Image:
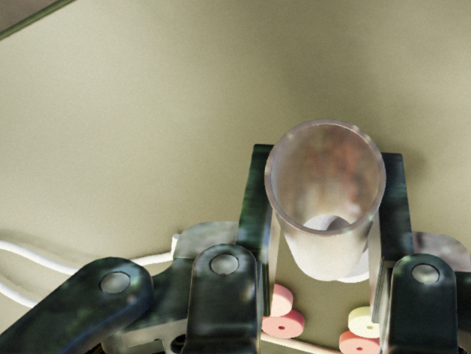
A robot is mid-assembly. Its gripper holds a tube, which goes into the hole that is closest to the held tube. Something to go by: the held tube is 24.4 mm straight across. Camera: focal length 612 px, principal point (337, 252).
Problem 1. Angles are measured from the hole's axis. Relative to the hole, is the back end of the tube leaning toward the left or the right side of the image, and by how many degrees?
Toward the right side, 5 degrees
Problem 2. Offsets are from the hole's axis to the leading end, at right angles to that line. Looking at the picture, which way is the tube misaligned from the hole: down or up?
Down
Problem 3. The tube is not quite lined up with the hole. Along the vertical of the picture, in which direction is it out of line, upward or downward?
Downward
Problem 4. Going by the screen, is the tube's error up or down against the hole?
The error is down on the screen.
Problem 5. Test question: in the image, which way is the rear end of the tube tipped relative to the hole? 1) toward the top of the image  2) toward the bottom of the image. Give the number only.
1
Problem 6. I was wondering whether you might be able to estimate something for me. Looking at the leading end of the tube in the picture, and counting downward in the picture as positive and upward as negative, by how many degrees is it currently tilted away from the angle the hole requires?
+3°
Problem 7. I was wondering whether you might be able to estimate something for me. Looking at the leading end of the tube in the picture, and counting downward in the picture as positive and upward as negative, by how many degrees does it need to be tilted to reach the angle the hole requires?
-3°
